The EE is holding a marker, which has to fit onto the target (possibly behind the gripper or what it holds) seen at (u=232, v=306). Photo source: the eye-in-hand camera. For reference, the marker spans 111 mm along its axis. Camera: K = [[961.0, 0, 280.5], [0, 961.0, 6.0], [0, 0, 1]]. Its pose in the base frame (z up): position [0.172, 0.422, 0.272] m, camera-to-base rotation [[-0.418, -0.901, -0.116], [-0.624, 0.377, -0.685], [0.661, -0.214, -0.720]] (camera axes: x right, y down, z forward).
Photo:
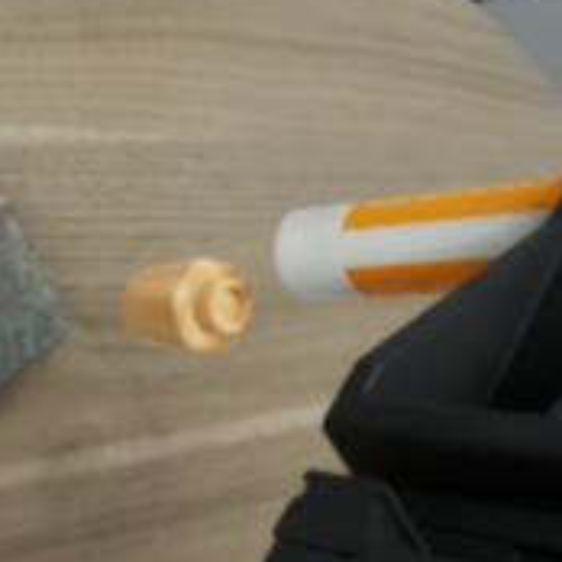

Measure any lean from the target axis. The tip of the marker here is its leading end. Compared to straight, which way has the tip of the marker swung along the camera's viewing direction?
Toward the camera
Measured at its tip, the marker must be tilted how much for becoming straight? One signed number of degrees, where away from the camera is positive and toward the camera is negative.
+8.2°
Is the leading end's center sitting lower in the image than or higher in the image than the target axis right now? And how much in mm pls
9.6 mm higher
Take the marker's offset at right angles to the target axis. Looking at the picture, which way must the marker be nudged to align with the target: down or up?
Down
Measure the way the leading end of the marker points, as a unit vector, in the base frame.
[0.04, 0.14, -0.99]
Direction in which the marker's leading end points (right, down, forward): [-0.76, 0.23, 0.61]
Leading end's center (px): (301,255)
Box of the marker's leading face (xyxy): [273, 210, 328, 300]
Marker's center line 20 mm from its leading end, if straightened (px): (375,252)
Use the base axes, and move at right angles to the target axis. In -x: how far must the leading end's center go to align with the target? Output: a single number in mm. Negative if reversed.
3.6
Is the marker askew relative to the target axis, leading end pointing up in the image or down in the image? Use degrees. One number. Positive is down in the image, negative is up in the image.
2.3
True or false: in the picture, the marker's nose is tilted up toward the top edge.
False
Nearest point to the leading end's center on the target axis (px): (270,306)
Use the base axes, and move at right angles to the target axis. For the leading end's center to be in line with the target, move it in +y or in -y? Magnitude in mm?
12.2 mm +y
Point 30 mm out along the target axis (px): (337,307)
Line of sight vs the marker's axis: 50.9°
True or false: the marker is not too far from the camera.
False
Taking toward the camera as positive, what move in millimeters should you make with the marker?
8.3 mm
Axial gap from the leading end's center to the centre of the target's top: 11.8 mm
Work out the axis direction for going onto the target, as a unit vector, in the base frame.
[0.00, 0.00, -1.00]
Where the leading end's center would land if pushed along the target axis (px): (263,256)
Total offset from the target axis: 12.7 mm
